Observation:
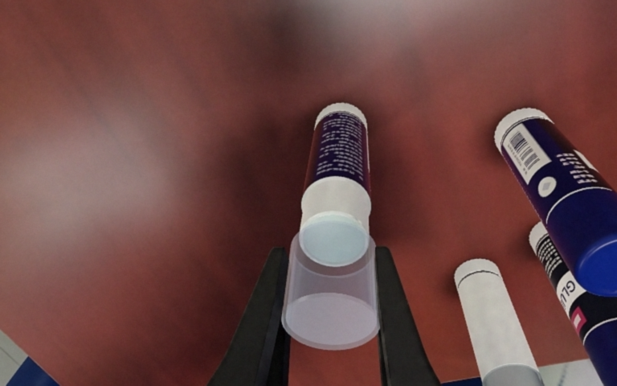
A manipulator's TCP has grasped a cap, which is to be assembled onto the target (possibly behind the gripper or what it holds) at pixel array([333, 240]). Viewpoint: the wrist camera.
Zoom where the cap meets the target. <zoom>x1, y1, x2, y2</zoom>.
<zoom>230, 160, 430, 360</zoom>
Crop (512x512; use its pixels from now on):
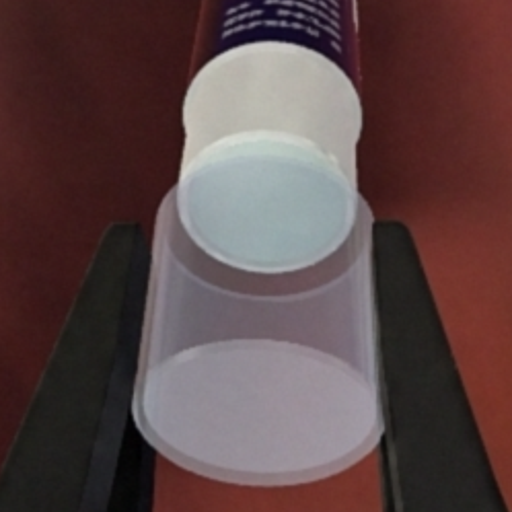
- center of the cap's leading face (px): (264,232)
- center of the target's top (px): (266,206)
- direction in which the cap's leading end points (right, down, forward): [0.07, -0.66, 0.75]
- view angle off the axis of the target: 38 degrees
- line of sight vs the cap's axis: 48 degrees
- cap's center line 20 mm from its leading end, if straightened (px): (256,361)
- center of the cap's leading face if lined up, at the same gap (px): (262,262)
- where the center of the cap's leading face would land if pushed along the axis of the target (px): (268,176)
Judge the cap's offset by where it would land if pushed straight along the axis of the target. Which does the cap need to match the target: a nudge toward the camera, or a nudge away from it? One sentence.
It needs a nudge away from the camera.
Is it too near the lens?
Yes
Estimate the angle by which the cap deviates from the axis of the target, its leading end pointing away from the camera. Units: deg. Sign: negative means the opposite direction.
-9
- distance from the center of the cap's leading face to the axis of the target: 4.6 mm
